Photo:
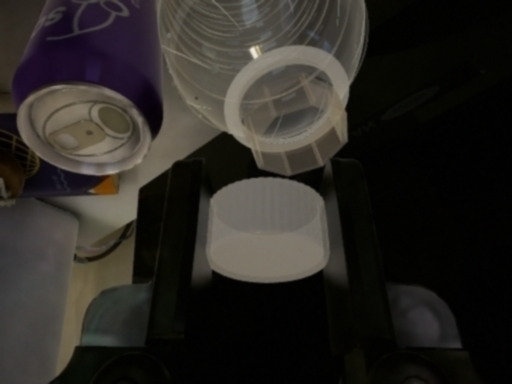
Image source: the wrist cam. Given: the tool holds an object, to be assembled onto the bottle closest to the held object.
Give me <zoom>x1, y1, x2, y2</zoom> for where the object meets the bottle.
<zoom>160, 30, 440, 310</zoom>
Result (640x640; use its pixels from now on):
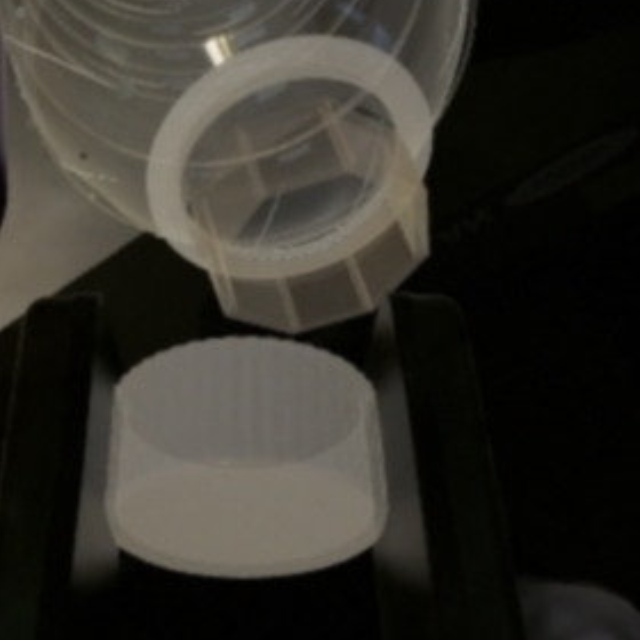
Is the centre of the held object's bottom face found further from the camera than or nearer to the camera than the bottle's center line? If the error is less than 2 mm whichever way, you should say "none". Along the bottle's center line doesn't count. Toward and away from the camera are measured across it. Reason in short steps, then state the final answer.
Leading end at (243, 415), bottle at (321, 257)
Gap along the axis ≈ 7.9 mm
Pushed straight on, it lands at (229, 358)
Its miss has a component of 70.7 px further from the camera
Scale that way ≈ 5.85 px/mm
Offset = 70.7 / 5.85 = 12.1 mm
Answer: further
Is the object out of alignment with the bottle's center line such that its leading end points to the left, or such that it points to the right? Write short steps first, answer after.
Leading end at (243, 415)
10 mm back along its center line: (243, 499)
If it were straight, that would be at (262, 496)
The difference has a component of 18.4 px to the left
At about 9.79 px/mm, that's 18.4 / 9.79 = 1.9 mm
Its back end leans asin(1.9 / 10) = 11° that way, so its leading end points to the right
Answer: right
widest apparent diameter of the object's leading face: 269 px
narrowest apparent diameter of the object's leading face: 141 px
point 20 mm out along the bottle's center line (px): (380, 422)
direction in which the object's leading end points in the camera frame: [0.01, -0.82, 0.57]
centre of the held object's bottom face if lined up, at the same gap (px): (342, 316)
